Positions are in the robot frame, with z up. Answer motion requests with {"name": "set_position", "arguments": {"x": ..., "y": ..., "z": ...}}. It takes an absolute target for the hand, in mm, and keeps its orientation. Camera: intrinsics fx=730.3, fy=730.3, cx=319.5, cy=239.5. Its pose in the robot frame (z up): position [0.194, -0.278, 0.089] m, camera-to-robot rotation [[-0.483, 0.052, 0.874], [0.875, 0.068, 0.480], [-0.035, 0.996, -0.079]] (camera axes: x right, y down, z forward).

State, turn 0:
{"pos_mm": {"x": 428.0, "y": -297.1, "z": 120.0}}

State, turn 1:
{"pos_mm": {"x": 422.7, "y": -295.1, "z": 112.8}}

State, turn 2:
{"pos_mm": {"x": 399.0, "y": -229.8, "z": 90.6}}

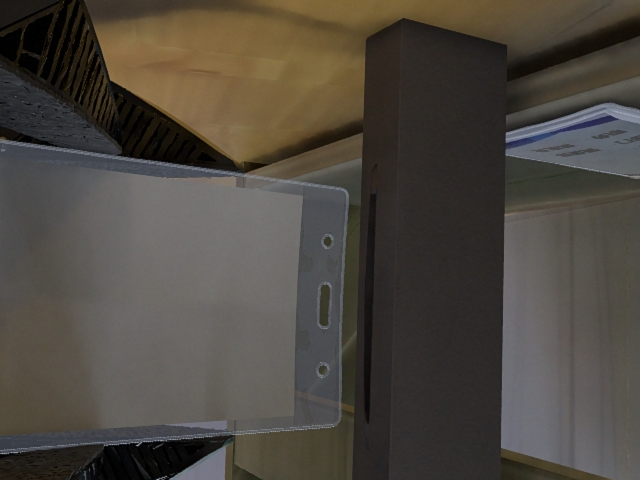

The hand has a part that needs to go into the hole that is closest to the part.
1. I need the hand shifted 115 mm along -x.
{"name": "set_position", "arguments": {"x": 284.0, "y": -229.8, "z": 90.6}}
